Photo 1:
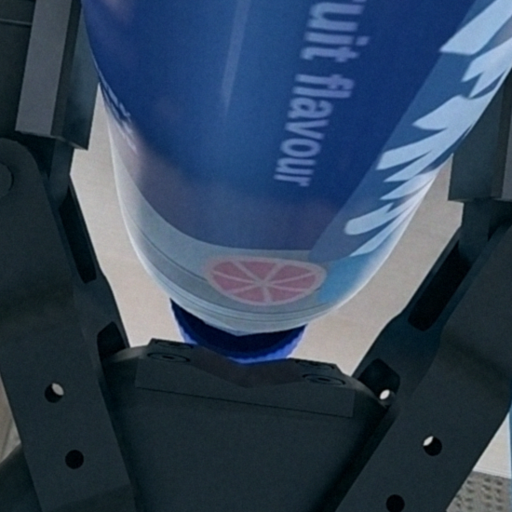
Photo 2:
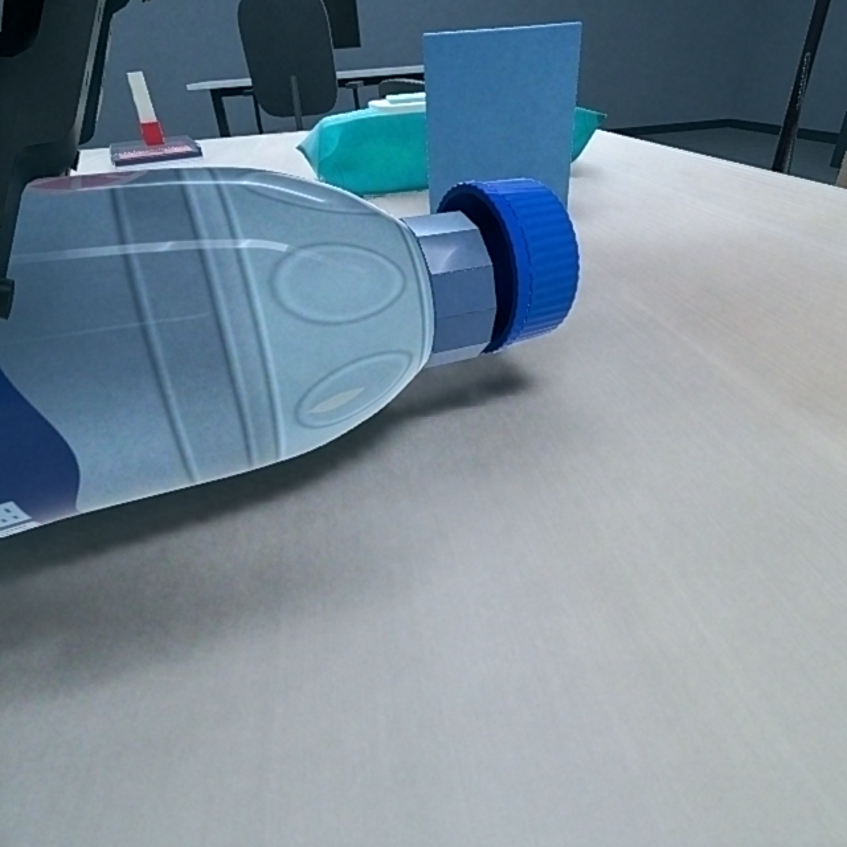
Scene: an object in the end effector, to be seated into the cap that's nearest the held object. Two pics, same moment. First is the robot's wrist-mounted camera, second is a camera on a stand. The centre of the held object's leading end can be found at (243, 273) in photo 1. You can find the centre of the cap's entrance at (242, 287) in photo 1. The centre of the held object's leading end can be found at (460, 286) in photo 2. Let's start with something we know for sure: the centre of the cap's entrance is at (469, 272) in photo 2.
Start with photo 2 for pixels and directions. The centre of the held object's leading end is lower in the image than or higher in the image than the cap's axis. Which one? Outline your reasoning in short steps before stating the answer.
Leading end at (460, 286), cap at (469, 272)
Gap along the axis ≈ 2.8 mm
Pushed straight in, it lands at (469, 284)
Its miss has a component of 11.8 px toward the bottom of the picture
Scale that way ≈ 4.14 px/mm
Offset = 11.8 / 4.14 = 2.9 mm
=> Lower

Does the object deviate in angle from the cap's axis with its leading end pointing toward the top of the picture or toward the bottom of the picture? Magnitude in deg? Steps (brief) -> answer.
Leading end at (460, 286)
50 mm back along its center line: (256, 321)
If it were straight, that would be at (259, 329)
The difference has a component of 9.1 px toward the top of the picture
At about 4.75 px/mm, that's 9.1 / 4.75 = 1.9 mm
Its back end leans asin(1.9 / 50) = 2° that way, so its leading end points toward the bottom of the picture
=> 2° down

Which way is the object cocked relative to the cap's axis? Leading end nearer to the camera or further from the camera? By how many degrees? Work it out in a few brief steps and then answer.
Leading end at (460, 286)
50 mm back along its center line: (256, 321)
If it were straight, that would be at (259, 329)
The difference has a component of 1.7 px further from the camera
At about 0.72 px/mm, that's 1.7 / 0.72 = 2.4 mm
Its back end leans asin(2.4 / 50) = 3° that way, so its leading end points nearer to the camera
=> 3° nearer
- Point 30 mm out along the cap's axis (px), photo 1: (244, 242)
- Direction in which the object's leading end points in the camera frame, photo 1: [-0.06, 0.48, 0.88]
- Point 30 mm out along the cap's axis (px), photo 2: (356, 295)
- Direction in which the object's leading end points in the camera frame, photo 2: [0.91, -0.23, 0.34]
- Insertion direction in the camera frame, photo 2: [0.89, -0.28, 0.37]
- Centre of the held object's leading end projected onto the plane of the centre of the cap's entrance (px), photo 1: (243, 277)

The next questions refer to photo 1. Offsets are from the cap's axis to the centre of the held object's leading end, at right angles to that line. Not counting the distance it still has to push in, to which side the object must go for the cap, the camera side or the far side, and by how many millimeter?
To the camera side, 3.0 mm.
